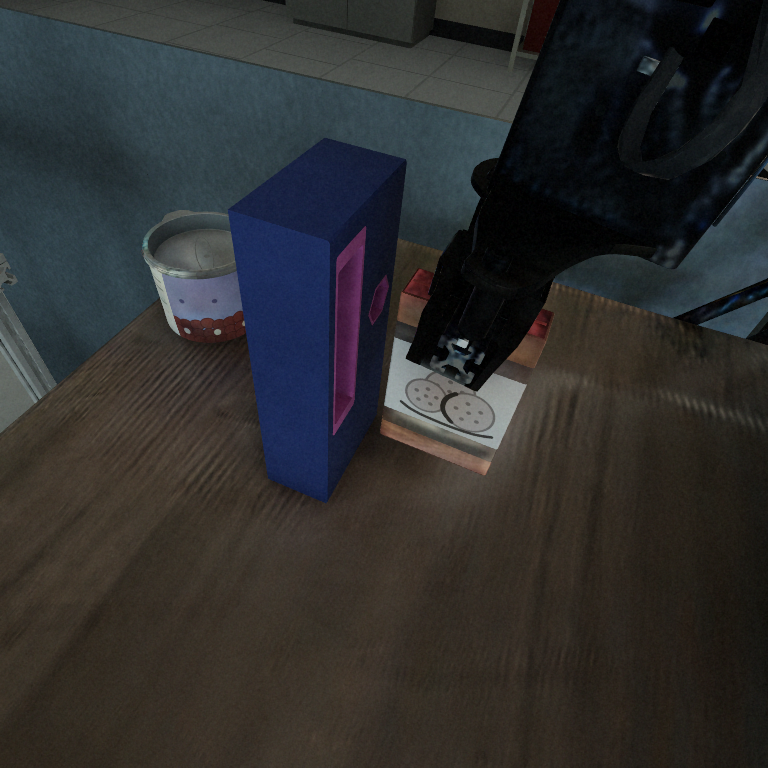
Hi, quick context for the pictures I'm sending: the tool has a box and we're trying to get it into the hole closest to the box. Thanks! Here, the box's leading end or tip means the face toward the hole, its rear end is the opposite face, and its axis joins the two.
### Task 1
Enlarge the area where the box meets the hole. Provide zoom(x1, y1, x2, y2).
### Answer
zoom(280, 130, 640, 490)
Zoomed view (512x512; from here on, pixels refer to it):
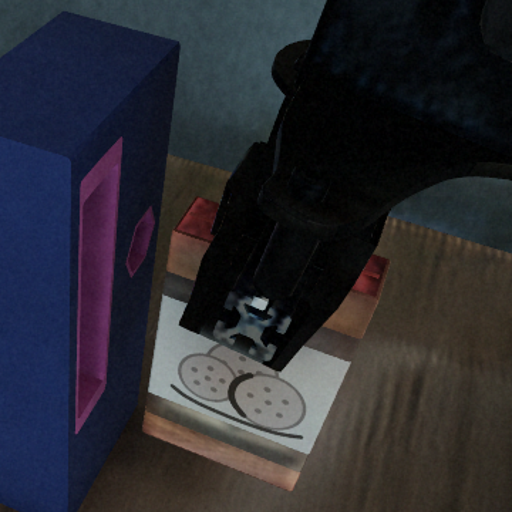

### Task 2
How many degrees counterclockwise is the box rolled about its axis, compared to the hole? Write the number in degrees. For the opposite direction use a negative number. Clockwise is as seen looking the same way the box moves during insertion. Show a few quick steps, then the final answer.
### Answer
Across its leading end, its midline runs from [153, 347] to [175, 310]
Matched to the hole, that would run from [153, 347] to [175, 310]
So it's rolled about 0°
Answer: 0

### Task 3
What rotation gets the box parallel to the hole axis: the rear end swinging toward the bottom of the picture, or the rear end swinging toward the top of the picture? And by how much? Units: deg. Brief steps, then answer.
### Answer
Leading end at [165, 328]
30 mm back along its center line: [272, 368]
If it were straight, that would be at [273, 366]
The difference has a component of 1.9 px toward the bottom of the picture
At about 3.9 px/mm, that's 1.9 / 3.9 = 0.5 mm
Its rear end leans asin(0.5 / 30) = 1° that way, so its leading end points toward the top of the picture
Answer: up, 1°

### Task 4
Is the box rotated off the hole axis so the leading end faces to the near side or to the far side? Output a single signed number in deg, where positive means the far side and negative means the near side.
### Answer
0

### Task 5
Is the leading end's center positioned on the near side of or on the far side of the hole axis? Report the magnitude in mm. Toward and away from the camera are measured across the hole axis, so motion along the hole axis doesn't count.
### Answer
near side, 2.3 mm

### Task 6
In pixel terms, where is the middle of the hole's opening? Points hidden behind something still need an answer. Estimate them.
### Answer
[95, 306]

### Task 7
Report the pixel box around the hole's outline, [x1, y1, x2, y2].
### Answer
[77, 161, 118, 421]

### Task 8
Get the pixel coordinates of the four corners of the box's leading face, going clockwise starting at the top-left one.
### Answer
[196, 193], [160, 398], [140, 434], [171, 229]

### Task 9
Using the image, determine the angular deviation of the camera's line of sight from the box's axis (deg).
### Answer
79°

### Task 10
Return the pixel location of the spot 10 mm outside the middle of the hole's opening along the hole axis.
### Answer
[129, 317]

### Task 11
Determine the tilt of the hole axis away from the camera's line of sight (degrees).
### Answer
73°

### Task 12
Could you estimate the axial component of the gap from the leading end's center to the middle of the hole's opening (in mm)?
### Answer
20.8 mm

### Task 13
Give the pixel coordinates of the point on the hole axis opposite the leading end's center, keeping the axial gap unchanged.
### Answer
[166, 330]

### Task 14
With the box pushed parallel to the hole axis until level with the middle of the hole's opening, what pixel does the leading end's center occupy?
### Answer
[94, 303]
